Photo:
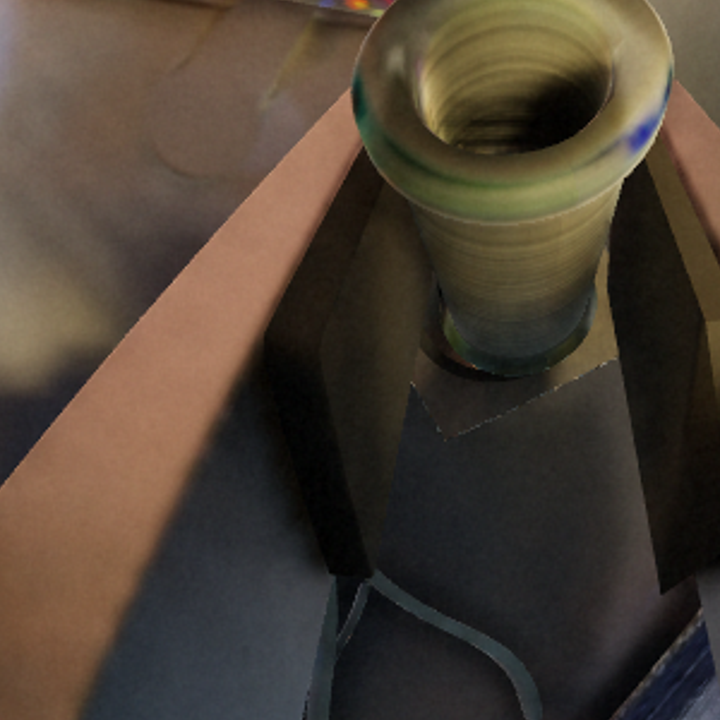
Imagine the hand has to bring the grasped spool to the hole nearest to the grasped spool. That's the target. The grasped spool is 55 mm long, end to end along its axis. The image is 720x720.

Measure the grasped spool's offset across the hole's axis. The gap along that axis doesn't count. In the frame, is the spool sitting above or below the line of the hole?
Above
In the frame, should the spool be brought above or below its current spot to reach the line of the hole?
Below
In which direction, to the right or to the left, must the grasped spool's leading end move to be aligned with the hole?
Left
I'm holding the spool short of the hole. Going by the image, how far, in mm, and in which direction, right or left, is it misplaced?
2.8 mm, right
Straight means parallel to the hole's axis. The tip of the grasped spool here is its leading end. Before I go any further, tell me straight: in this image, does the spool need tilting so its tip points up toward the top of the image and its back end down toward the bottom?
Yes
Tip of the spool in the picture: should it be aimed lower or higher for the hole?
higher
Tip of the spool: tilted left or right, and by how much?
Right by 4°
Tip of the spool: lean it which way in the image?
Left
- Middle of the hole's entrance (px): (496, 300)
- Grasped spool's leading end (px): (518, 303)
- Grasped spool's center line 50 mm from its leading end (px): (494, 126)
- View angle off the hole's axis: 8°
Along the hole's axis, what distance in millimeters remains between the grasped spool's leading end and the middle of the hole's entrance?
Can't tell exactly when looking along the axis: probably 3 to 15 mm. A side view would help.
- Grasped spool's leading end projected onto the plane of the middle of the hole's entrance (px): (516, 295)
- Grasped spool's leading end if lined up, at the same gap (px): (497, 308)
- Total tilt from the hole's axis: 22°
